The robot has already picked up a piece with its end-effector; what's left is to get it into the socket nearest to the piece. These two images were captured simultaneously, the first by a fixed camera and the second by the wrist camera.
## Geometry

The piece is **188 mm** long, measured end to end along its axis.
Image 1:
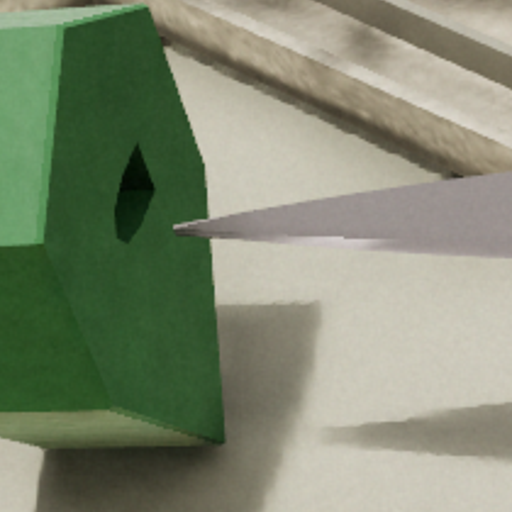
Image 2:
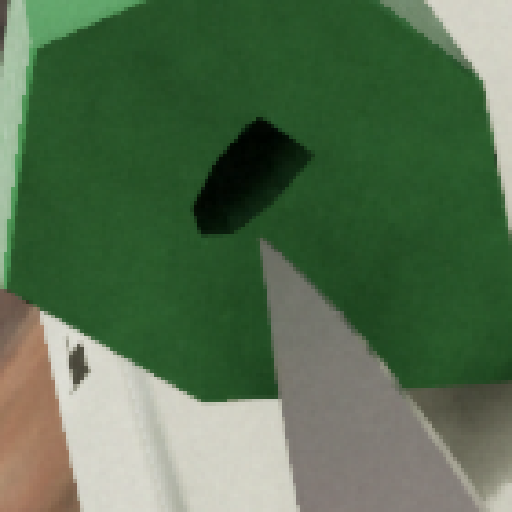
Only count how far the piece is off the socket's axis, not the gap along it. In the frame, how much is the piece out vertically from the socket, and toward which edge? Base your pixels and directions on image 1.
3 mm, toward the bottom edge
